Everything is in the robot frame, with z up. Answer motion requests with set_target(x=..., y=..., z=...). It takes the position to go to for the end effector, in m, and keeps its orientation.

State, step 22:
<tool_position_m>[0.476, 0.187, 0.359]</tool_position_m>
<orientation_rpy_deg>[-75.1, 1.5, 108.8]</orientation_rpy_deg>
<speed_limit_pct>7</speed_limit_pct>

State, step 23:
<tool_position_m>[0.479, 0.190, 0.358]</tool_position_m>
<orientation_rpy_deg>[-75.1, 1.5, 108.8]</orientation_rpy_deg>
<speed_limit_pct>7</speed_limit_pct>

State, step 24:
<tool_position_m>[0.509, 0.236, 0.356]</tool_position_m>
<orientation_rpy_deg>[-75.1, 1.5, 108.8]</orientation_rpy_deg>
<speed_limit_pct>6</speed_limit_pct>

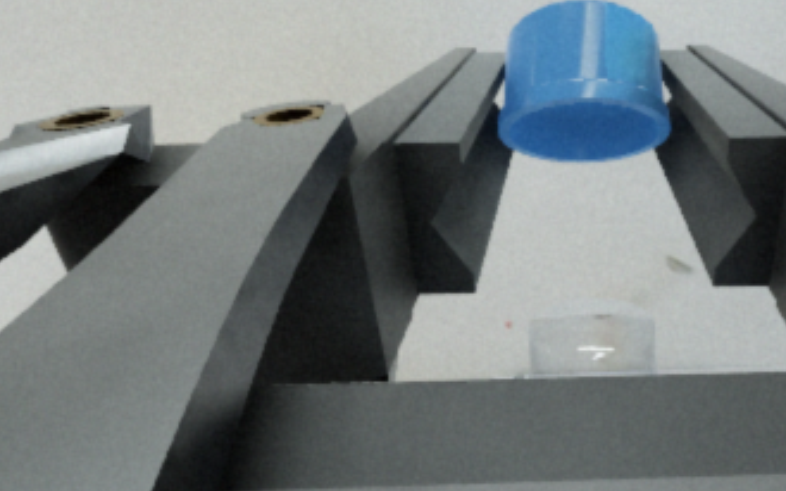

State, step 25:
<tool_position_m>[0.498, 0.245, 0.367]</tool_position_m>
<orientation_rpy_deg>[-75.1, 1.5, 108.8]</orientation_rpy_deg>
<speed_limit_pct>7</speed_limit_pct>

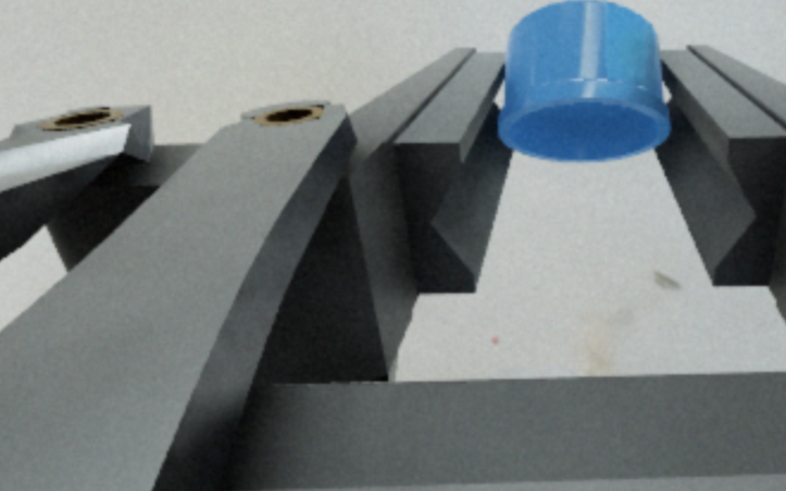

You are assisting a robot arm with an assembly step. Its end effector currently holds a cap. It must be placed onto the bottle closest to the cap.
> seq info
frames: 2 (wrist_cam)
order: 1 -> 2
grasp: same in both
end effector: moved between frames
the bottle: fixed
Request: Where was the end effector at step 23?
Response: [0.479, 0.190, 0.358]
